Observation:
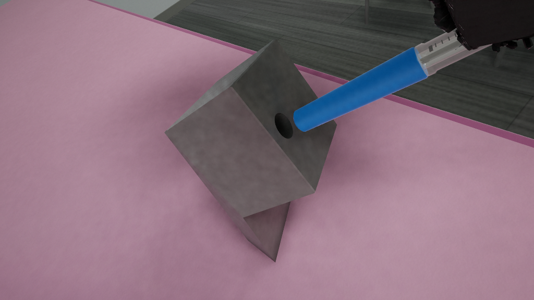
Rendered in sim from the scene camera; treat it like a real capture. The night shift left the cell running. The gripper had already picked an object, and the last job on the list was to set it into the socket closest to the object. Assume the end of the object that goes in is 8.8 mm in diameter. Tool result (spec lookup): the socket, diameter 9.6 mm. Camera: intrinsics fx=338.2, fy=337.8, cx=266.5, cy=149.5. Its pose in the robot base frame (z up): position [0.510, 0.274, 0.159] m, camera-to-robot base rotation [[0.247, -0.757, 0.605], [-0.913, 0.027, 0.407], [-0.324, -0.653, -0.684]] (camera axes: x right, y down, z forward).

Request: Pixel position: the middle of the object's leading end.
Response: x=298, y=121
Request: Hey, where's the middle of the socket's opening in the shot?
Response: x=284, y=125
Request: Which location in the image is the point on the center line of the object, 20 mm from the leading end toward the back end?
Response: x=351, y=96
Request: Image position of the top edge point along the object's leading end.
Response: x=293, y=111
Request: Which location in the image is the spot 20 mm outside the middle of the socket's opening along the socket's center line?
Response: x=333, y=100
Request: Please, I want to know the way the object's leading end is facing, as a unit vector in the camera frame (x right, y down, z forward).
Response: [-0.74, 0.35, 0.57]
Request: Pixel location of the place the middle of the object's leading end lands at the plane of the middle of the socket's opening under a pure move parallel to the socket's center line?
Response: x=286, y=128
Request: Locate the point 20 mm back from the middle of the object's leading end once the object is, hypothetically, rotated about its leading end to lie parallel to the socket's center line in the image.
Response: x=350, y=95
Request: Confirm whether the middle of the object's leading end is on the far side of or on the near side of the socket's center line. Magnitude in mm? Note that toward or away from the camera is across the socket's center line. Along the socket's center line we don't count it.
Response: Far side, 0.9 mm
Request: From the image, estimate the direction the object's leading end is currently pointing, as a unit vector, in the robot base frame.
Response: [-0.10, 0.92, -0.38]
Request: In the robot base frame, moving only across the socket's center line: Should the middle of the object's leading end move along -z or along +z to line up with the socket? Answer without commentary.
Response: +z
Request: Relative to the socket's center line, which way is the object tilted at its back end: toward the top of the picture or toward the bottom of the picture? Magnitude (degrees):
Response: Down, 0.8°
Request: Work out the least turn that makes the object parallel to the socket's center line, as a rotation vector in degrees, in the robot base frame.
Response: [-1, 0, 0]
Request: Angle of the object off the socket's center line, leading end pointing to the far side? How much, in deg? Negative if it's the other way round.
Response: -0.9
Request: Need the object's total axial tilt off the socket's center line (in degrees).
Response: 1.2°
